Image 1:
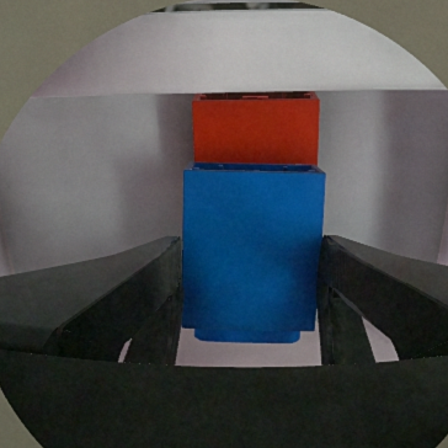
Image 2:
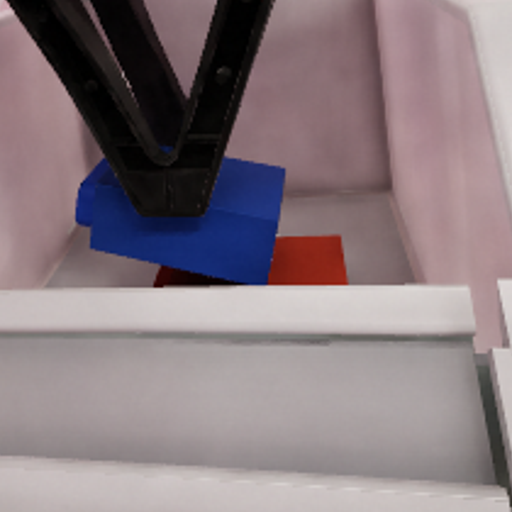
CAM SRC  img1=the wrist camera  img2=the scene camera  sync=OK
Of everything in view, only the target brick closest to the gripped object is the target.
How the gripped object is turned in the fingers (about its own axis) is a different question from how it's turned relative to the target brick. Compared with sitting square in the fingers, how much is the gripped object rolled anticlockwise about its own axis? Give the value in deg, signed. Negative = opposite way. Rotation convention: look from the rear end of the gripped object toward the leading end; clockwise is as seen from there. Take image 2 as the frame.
-2
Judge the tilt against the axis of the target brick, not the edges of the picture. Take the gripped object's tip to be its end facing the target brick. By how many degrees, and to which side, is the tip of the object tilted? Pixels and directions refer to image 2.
14° to the left
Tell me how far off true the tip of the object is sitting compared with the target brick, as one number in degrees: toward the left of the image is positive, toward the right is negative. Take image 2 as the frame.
14°
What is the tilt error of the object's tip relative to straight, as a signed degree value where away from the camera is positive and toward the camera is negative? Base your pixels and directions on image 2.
+3°
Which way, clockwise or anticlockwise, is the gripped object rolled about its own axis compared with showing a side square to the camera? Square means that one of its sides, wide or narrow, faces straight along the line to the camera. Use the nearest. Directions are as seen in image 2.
Clockwise
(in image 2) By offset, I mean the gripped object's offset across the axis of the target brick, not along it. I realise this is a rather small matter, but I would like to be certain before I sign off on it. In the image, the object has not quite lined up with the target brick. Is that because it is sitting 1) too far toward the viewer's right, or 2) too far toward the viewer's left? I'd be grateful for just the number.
2
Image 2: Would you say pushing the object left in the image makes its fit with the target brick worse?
Yes
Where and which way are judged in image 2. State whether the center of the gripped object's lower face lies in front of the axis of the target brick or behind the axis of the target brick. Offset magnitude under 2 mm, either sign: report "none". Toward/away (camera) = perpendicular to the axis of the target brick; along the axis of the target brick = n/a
Behind
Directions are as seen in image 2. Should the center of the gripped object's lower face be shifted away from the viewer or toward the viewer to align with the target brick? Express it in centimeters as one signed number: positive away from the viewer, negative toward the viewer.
-0.37
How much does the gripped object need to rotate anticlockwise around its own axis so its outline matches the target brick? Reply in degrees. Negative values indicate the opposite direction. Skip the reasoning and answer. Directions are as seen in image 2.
2
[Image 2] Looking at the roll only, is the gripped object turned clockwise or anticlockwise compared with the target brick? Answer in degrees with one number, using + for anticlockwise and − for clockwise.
-2
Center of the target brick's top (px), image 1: [256, 173]
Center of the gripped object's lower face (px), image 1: [250, 237]
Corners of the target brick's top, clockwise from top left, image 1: [191, 100], [321, 99], [314, 238], [196, 239]
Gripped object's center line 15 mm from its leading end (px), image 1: [251, 254]
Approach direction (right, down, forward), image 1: [0.08, -0.30, 0.95]
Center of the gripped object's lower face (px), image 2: [187, 237]
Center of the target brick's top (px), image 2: [256, 266]
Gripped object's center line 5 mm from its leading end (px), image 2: [190, 218]
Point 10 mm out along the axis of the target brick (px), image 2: [251, 225]
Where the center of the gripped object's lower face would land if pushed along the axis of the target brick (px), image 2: [191, 264]
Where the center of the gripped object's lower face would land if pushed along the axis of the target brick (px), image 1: [250, 225]
